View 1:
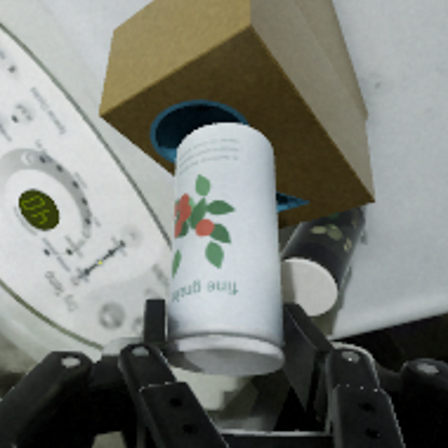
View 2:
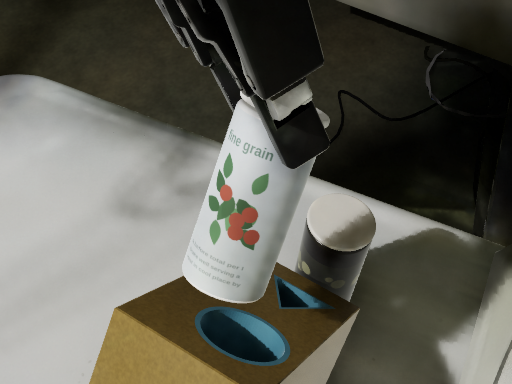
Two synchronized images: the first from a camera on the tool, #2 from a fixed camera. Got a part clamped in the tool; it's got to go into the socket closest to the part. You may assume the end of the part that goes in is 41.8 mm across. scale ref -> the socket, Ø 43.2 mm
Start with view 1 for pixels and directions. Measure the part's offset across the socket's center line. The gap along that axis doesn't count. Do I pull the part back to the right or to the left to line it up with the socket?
left
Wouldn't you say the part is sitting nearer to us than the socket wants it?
Yes
